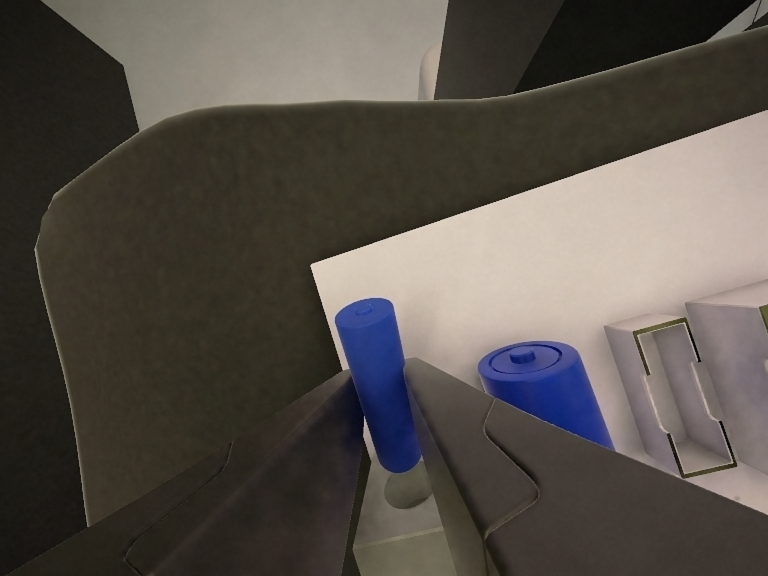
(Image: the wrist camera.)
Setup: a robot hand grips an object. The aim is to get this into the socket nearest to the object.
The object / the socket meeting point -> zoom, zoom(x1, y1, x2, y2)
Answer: zoom(270, 290, 530, 550)
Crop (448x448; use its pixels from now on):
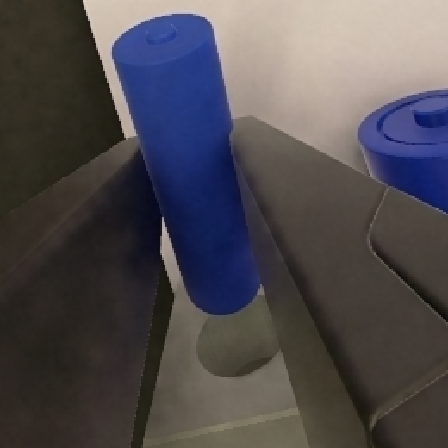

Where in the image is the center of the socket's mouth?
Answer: (241, 331)

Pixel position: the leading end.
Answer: (223, 274)

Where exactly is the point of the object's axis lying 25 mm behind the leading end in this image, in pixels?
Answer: (196, 171)

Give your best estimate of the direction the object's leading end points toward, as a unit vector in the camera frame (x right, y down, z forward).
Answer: [0.20, 0.91, 0.36]

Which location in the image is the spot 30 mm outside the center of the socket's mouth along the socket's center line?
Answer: (189, 173)

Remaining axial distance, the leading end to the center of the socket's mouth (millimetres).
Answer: 10.6 mm

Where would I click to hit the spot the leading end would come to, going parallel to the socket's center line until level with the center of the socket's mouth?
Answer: (242, 330)

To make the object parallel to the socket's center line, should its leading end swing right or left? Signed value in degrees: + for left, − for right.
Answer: -2

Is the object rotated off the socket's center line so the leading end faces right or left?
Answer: Left

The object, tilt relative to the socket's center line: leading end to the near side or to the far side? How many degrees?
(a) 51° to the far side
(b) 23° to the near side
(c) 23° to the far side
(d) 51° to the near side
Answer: c

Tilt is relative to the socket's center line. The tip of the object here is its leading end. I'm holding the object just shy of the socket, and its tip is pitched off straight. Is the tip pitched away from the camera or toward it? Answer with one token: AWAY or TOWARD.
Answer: AWAY
